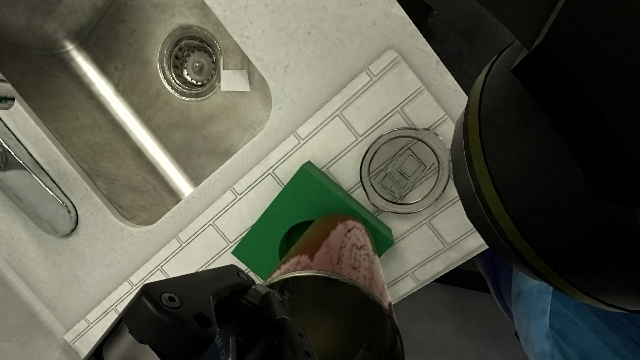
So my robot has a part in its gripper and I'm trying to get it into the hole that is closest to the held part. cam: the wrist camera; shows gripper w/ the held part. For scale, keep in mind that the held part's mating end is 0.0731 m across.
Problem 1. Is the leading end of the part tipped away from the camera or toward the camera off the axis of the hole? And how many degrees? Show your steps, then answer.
Leading end at (338, 247)
50 mm back along its center line: (333, 270)
If it were straight, that would be at (333, 272)
The difference has a component of 1.6 px toward the camera
At about 1.13 px/mm, that's 1.6 / 1.13 = 1.4 mm
Its back end leans asin(1.4 / 50) = 2° that way, so its leading end points away from the camera
So: Away, 2°
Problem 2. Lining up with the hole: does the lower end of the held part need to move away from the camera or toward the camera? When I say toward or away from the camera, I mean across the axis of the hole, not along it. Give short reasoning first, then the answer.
Leading end at (338, 247), hole at (313, 255)
Gap along the axis ≈ 8.2 mm
Pushed straight in, it lands at (339, 244)
Its miss has a component of 18.0 px toward the camera
Scale that way ≈ 0.92 px/mm
Offset = 18.0 / 0.92 = 19.6 mm
So: Away
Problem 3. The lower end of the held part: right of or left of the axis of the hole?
Right
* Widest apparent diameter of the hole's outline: 73 px
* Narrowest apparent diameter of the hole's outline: 66 px
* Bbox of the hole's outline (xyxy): [278, 220, 349, 288]
